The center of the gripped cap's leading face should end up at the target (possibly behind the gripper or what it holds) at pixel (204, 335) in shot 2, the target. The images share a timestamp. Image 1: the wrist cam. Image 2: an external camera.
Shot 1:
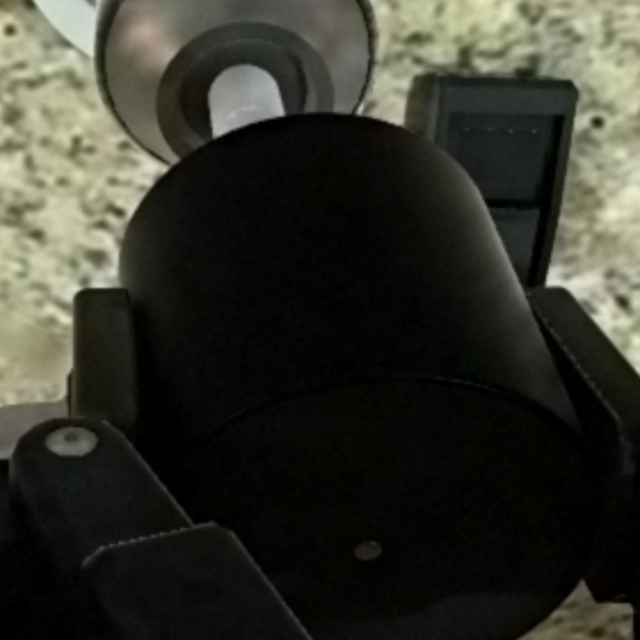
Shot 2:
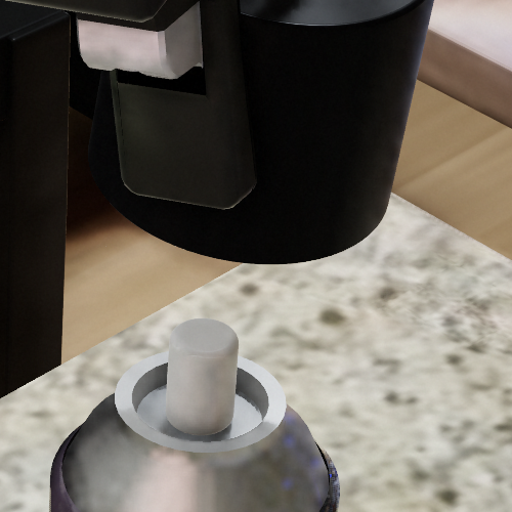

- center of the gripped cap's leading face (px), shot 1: (304, 268)
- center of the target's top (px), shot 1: (252, 143)
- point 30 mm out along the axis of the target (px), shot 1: (271, 246)
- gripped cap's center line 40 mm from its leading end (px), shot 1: (357, 497)
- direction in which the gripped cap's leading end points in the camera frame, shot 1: [-0.04, -0.54, 0.84]
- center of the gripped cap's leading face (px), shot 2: (238, 172)
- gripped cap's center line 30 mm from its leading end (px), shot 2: (267, 24)
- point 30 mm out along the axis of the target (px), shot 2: (213, 191)
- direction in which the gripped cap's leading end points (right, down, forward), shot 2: [-0.13, 0.78, 0.62]
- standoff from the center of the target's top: 32.1 mm
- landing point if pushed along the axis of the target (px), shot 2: (228, 326)
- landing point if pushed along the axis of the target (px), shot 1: (279, 156)
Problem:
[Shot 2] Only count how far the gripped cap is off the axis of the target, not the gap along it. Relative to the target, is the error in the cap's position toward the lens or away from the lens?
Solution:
Away from the lens
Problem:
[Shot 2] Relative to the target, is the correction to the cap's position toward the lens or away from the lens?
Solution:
Toward the lens
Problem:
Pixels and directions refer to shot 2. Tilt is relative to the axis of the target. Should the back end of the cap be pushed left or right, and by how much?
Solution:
Left, 6°
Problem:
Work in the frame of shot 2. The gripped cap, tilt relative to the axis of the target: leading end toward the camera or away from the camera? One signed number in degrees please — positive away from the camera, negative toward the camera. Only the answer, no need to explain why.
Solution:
1
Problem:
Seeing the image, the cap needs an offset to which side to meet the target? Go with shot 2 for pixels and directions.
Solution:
The left
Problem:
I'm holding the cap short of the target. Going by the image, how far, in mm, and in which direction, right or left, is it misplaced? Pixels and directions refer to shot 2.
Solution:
4.0 mm, right
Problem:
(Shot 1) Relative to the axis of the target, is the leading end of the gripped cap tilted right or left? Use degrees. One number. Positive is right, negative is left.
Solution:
0
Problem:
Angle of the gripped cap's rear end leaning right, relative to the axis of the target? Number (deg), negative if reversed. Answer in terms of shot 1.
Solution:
0
